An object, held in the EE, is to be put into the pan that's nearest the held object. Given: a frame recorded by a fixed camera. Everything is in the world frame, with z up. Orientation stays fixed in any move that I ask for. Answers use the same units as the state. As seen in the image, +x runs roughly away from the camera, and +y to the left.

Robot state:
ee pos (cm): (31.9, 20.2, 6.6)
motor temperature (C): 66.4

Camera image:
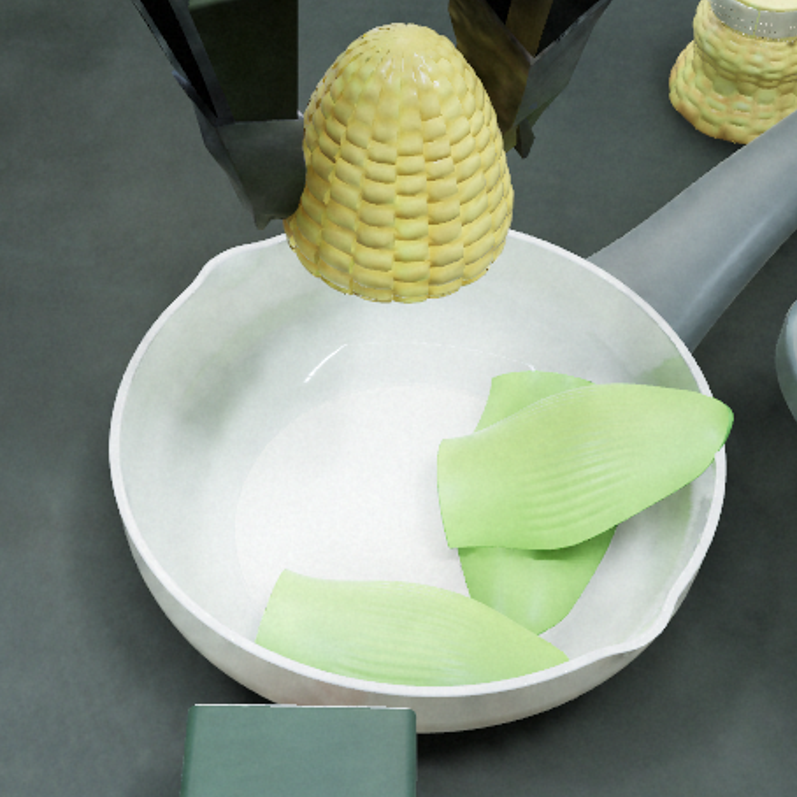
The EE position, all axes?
(31.9, 20.2, 6.6)
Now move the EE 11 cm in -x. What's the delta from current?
(-11.0, 0.0, 0.0)
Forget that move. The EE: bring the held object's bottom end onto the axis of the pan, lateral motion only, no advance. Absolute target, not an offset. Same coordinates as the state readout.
(31.0, 19.5, 6.6)
